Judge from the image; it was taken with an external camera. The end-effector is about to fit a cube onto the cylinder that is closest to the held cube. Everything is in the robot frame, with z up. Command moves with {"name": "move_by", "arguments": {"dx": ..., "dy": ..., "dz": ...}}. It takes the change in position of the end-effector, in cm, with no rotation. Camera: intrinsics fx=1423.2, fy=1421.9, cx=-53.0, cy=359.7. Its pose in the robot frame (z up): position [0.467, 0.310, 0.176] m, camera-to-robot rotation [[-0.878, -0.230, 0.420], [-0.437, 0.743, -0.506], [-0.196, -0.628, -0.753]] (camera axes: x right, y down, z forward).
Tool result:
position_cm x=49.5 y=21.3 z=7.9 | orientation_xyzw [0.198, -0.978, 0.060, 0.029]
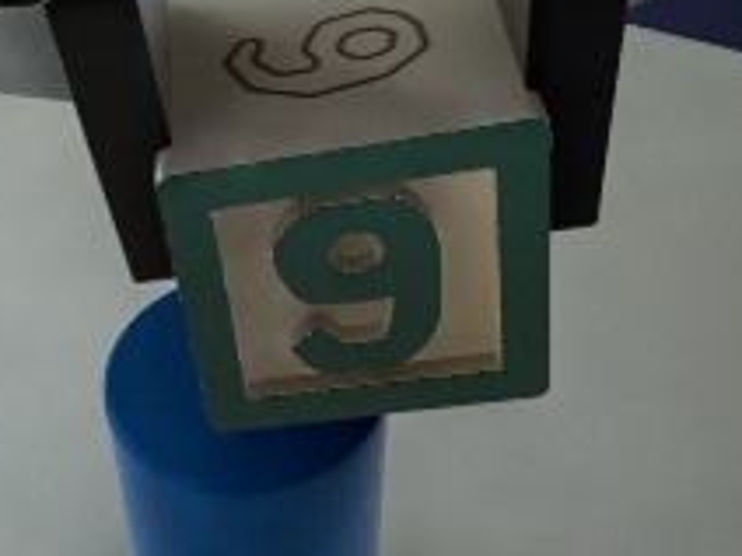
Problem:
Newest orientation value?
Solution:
[0.198, -0.978, 0.060, 0.029]
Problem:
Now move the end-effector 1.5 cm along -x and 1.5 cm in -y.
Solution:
{"name": "move_by", "arguments": {"dx": -1.5, "dy": -1.5, "dz": 0.0}}
